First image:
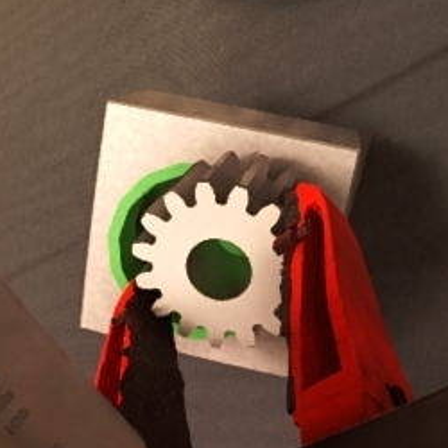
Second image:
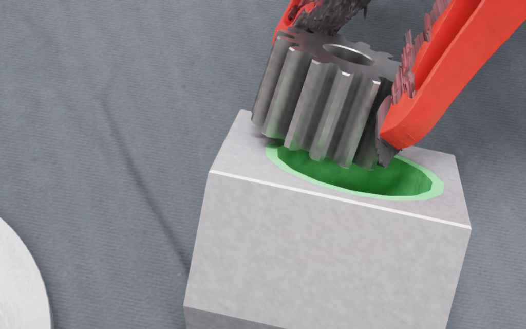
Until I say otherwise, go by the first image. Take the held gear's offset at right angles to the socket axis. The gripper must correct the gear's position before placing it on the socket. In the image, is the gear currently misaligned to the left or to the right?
To the right
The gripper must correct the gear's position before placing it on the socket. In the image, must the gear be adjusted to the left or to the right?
To the left
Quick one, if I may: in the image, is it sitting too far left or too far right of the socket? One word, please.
right
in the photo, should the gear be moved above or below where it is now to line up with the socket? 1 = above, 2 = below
2
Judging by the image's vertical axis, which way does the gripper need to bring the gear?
Down
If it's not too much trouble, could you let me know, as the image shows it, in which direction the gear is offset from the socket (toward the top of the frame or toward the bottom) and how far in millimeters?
Toward the top of the frame, 8.7 mm
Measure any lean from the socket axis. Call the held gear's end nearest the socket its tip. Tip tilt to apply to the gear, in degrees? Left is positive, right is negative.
+4°
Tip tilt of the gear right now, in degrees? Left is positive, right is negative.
-4°
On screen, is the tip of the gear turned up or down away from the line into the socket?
up
